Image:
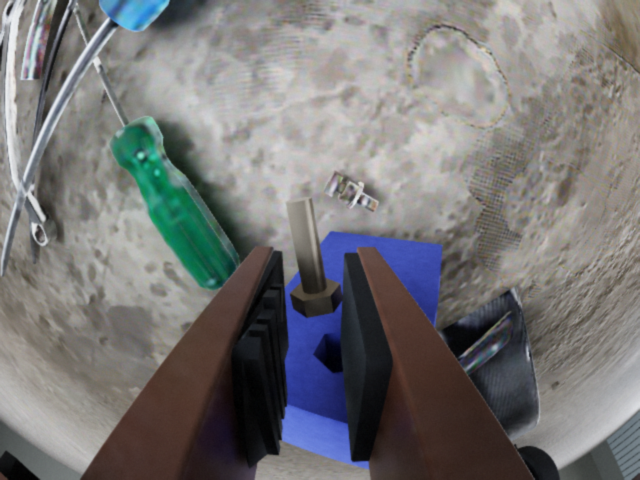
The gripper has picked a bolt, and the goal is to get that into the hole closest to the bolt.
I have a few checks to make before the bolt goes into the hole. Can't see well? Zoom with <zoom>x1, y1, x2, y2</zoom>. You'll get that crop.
<zoom>110, 170, 420, 480</zoom>
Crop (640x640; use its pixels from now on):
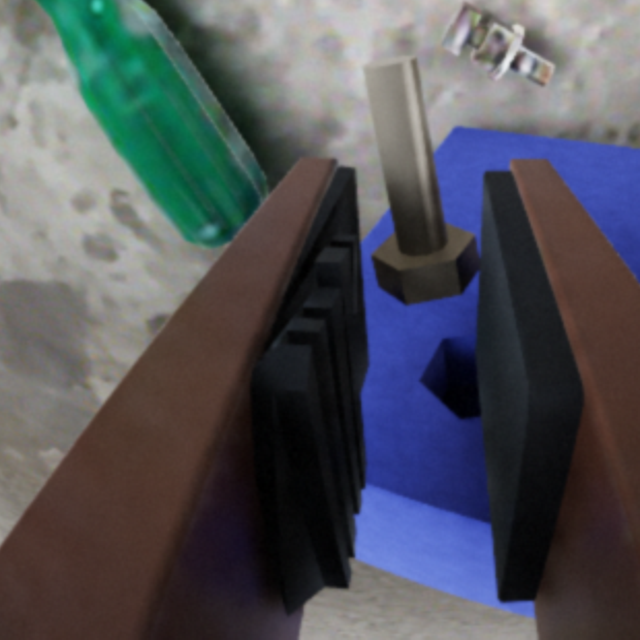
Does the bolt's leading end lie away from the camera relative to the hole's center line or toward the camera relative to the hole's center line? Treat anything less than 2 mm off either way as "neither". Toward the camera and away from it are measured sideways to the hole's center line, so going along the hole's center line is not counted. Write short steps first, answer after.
Leading end at [429, 277], hole at [482, 372]
Gap along the axis ≈ 22.4 mm
Pushed straight in, it lands at [442, 391]
Its miss has a component of 16.2 px toward the camera
Scale that way ≈ 5.26 px/mm
Offset = 16.2 / 5.26 = 3.1 mm
Answer: toward
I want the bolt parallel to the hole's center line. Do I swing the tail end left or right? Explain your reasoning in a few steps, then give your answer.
Leading end at [429, 277]
20 mm back along its center line: [398, 115]
If it were straight, that would be at [413, 128]
The difference has a component of 15.6 px left
At about 9.57 px/mm, that's 15.6 / 9.57 = 1.6 mm
Its tail end leans asin(1.6 / 20) = 5° that way, so its leading end points right
Answer: right
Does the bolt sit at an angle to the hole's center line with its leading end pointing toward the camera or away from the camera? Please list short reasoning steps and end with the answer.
If it were straight, the bolt would be seen about 49° from end-on
It's seen about 62° from end-on
Its tail end leans 62 - 49 = 13° away from the camera, so its leading end points toward the camera
Answer: toward
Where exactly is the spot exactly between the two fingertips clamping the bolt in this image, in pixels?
[423, 269]
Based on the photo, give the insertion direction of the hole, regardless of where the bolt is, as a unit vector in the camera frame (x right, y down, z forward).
[0.08, 0.87, 0.48]
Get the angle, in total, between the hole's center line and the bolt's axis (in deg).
13 degrees
